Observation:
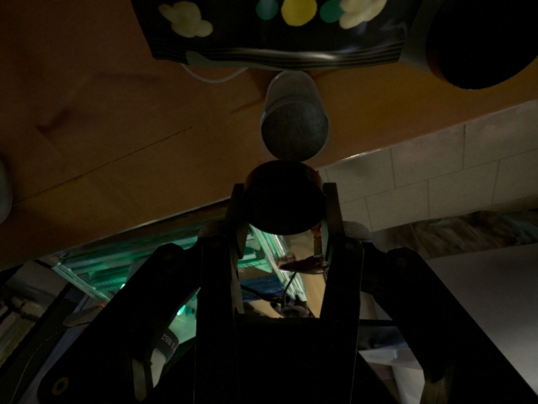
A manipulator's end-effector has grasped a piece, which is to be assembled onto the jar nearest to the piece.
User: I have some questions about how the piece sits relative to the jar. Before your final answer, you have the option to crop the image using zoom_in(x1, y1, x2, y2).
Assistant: zoom_in(180, 80, 370, 270)
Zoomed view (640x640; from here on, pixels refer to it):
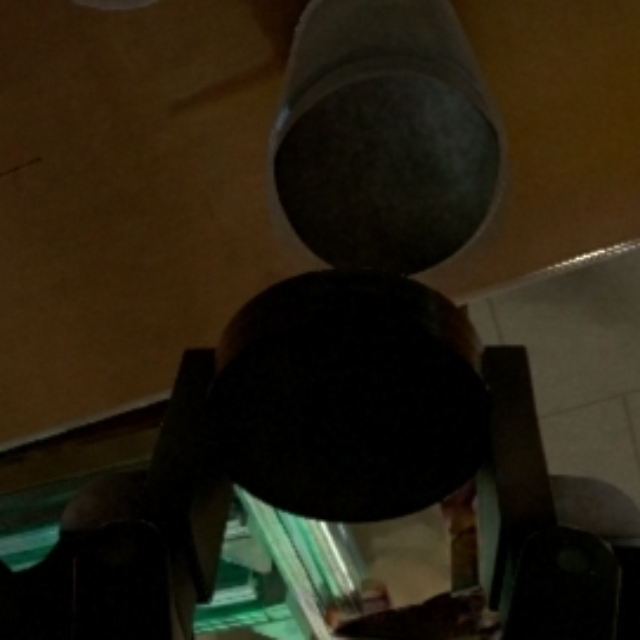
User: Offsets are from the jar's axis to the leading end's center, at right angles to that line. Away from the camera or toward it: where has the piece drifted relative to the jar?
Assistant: Away from it
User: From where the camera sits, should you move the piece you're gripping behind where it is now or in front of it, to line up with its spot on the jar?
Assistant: In front
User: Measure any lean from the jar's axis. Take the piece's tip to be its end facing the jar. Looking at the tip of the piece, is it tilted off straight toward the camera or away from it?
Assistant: Toward
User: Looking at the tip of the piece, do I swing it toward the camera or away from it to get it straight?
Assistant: Away
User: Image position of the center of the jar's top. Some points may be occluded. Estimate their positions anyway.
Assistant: (386, 182)
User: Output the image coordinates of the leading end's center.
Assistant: (348, 379)
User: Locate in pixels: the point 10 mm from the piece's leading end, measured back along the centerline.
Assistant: (348, 422)
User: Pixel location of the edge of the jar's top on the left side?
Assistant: (278, 187)
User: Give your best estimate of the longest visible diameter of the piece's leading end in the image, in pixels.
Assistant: 273
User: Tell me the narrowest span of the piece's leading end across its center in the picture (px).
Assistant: 203
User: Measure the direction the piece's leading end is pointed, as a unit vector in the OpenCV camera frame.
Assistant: [0.05, -0.70, 0.71]
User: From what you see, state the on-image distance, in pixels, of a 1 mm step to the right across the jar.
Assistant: 5.9
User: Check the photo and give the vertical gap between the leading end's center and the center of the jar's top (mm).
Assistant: 23.9
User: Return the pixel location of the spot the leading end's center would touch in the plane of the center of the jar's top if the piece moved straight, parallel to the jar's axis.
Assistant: (349, 306)
